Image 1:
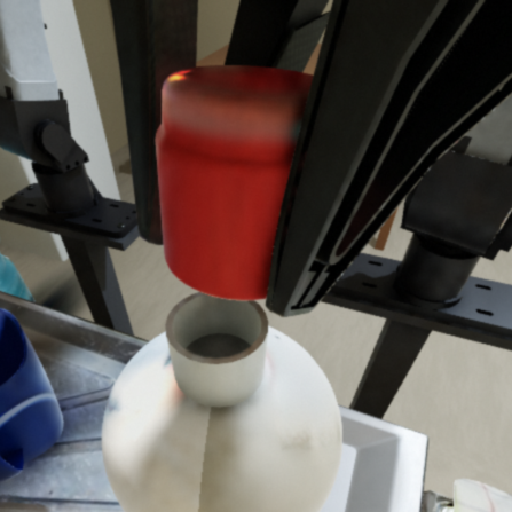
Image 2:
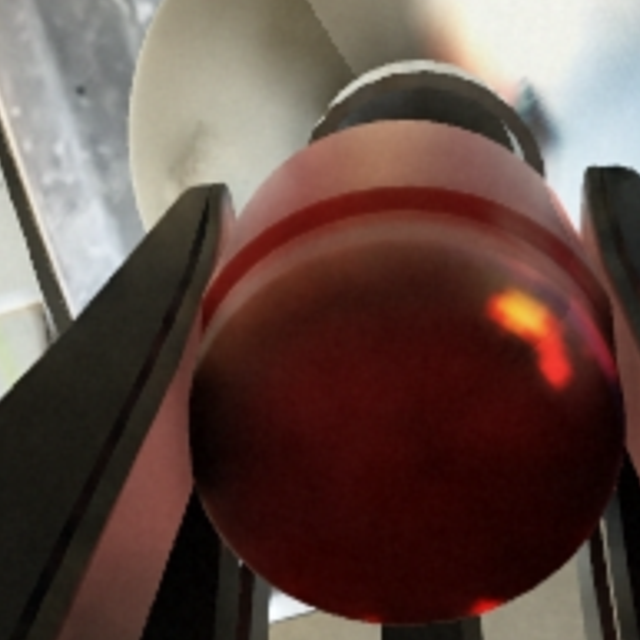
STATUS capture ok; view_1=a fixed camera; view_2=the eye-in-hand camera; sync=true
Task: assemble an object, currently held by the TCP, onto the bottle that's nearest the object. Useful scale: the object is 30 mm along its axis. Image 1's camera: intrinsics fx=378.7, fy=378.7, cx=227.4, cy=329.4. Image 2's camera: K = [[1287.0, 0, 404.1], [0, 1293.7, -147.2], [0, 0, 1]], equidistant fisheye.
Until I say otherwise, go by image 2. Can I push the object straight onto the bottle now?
No. Swing the object's tail end 6 deg toward the top of the picture, pivoting on its leading end. Move the object 1.6 mm right and 5.2 mm toward the top of the picture. Then guide it straight on.
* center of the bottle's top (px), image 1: (216, 323)
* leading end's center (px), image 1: (238, 259)
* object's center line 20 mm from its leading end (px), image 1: (247, 150)
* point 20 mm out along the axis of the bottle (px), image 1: (212, 245)
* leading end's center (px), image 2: (404, 290)
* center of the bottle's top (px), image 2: (421, 195)
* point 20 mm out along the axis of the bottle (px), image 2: (426, 238)
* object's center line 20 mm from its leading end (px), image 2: (406, 391)
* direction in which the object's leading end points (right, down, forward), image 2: [-0.01, 0.01, 1.00]
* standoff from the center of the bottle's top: 15.0 mm
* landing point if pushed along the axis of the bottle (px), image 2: (403, 251)
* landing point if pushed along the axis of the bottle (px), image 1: (238, 313)
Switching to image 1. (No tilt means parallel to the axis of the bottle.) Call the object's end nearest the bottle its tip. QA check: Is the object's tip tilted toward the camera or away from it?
The tip is tilted 4° toward the camera.
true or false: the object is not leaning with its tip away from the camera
true
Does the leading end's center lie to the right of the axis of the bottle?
yes
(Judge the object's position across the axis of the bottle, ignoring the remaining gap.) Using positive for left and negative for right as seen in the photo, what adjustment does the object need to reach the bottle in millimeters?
+4.7 mm
